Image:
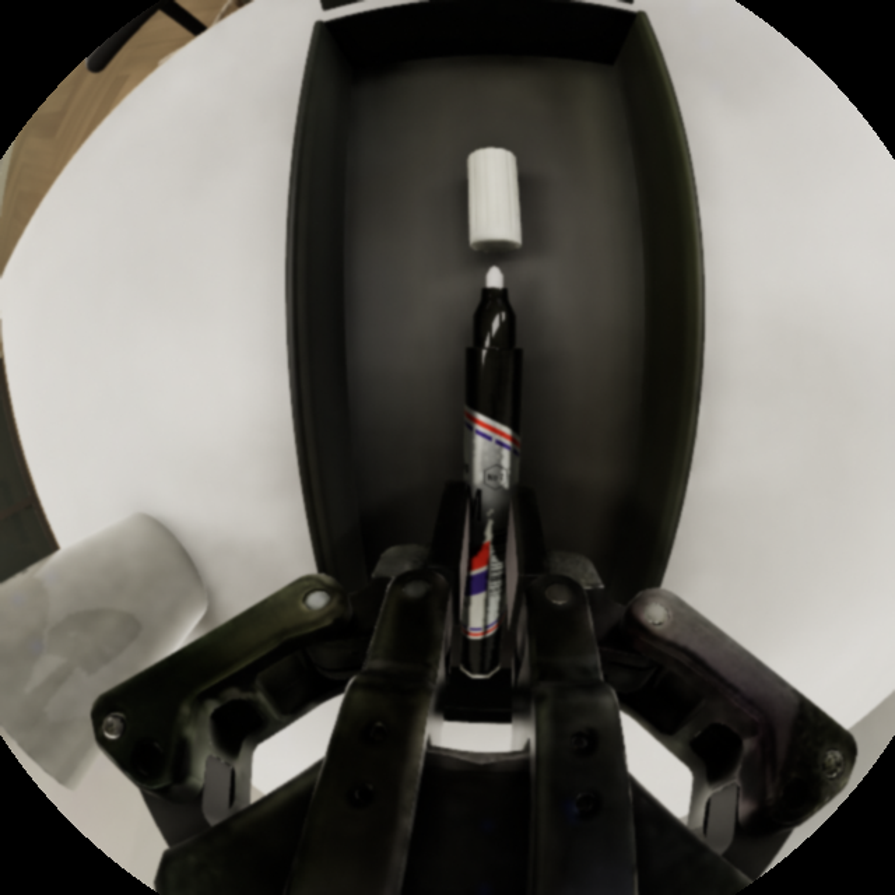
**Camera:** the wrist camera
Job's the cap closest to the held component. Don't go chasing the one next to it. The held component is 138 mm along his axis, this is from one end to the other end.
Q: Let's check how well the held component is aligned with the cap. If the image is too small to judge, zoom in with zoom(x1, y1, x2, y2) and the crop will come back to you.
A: zoom(370, 190, 560, 380)
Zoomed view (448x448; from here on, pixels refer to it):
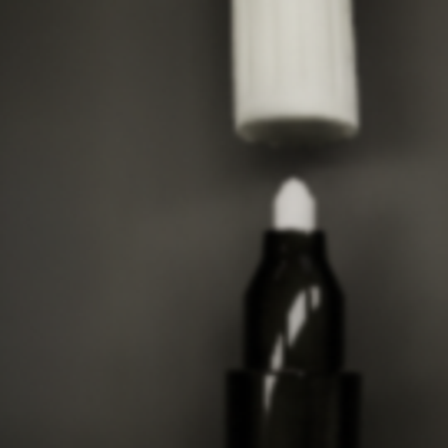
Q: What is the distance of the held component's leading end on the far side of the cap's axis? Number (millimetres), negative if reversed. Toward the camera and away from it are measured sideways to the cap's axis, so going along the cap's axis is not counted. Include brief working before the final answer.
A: Leading end at [294, 178], cap at [296, 133]
Gap along the axis ≈ 6.3 mm
Pushed straight in, it lands at [292, 124]
Its miss has a component of 8.6 px towards the camera
Scale that way ≈ 2.31 px/mm
Offset = 8.6 / 2.31 = 3.7 mm
Final answer: -3.7
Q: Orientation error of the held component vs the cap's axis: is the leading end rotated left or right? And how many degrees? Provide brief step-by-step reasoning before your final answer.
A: Leading end at [294, 178]
20 mm back along its center line: [294, 359]
If it were straight, that would be at [297, 359]
The difference has a component of 3.5 px left
At about 9.33 px/mm, that's 3.5 / 9.33 = 0.4 mm
Its back end leans asin(0.4 / 20) = 1° that way, so its leading end points right
Final answer: right, 1 degree
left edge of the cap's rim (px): [244, 134]
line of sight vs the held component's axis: 79 degrees
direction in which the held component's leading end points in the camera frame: [-0.01, -0.95, -0.30]
